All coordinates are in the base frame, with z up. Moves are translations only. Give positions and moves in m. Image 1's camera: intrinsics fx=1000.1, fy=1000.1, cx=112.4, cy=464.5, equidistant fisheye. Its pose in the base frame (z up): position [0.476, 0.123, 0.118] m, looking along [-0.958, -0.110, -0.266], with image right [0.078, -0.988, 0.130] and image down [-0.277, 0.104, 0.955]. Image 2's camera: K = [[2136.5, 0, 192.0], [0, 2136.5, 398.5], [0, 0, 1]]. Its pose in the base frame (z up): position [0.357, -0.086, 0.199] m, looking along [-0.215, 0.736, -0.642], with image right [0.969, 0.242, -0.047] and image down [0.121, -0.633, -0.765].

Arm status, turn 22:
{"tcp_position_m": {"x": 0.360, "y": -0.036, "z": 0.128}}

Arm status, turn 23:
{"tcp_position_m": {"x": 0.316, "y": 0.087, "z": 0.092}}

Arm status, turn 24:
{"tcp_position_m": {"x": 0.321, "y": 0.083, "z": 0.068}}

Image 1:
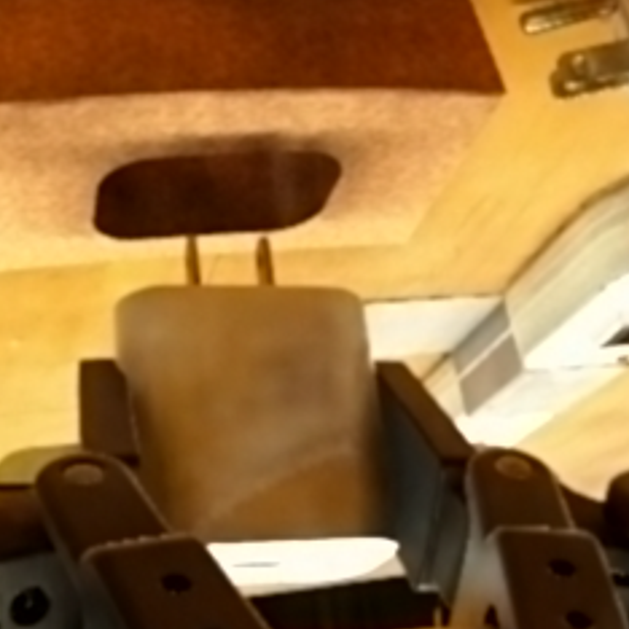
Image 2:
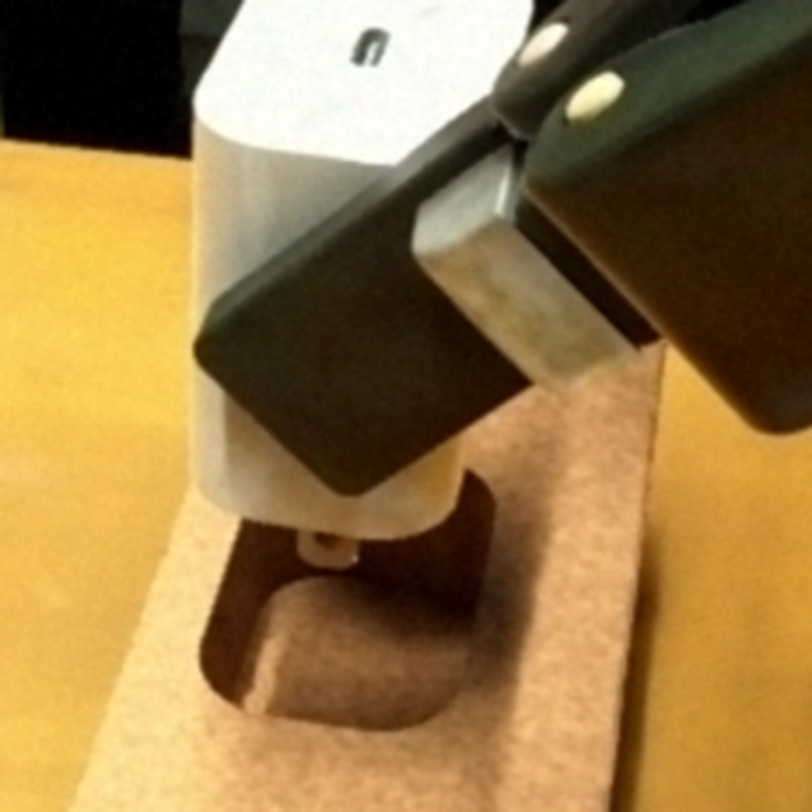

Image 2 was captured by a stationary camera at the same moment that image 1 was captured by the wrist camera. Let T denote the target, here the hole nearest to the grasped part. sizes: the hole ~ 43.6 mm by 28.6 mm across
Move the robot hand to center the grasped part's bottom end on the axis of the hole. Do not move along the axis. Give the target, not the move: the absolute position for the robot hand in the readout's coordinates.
{"x": 0.322, "y": 0.083, "z": 0.068}
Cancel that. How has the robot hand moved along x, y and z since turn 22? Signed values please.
{"x": -0.039, "y": 0.119, "z": -0.060}
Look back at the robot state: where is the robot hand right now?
{"x": 0.321, "y": 0.083, "z": 0.068}
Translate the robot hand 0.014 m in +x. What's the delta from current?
{"x": 0.014, "y": 0.000, "z": 0.000}
